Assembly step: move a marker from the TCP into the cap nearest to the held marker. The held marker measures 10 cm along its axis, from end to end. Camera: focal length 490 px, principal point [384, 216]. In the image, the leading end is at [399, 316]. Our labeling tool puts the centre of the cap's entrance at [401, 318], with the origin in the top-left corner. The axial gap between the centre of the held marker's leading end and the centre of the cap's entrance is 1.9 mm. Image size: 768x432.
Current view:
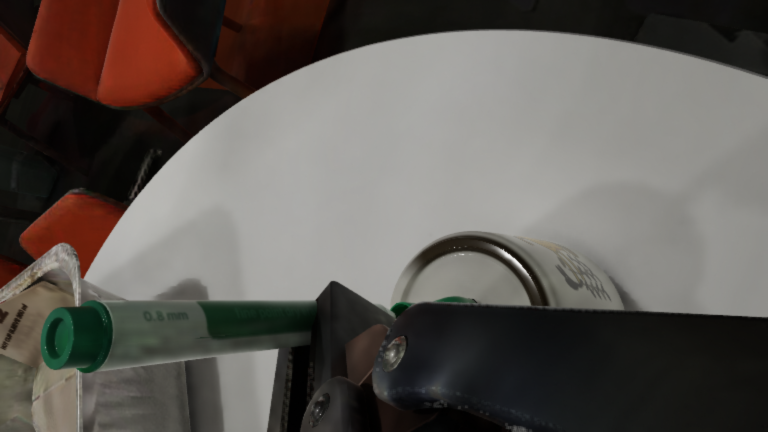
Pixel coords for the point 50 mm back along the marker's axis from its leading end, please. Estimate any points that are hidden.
[294, 323]
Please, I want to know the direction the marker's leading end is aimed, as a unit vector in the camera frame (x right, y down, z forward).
[0.50, 0.14, 0.85]
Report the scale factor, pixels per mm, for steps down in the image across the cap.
3.2
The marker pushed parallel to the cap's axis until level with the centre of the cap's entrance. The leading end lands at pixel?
[402, 316]
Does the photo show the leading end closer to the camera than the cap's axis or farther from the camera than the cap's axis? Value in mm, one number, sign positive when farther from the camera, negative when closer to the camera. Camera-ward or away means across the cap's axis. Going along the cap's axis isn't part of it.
-0.5
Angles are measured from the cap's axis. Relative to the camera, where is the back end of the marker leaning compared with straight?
Toward the camera
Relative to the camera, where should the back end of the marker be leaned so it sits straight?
Away from the camera
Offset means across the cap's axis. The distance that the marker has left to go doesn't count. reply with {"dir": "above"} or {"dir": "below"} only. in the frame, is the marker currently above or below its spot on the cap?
{"dir": "above"}
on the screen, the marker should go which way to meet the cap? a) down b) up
a
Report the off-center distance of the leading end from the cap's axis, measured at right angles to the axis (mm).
0.9 mm
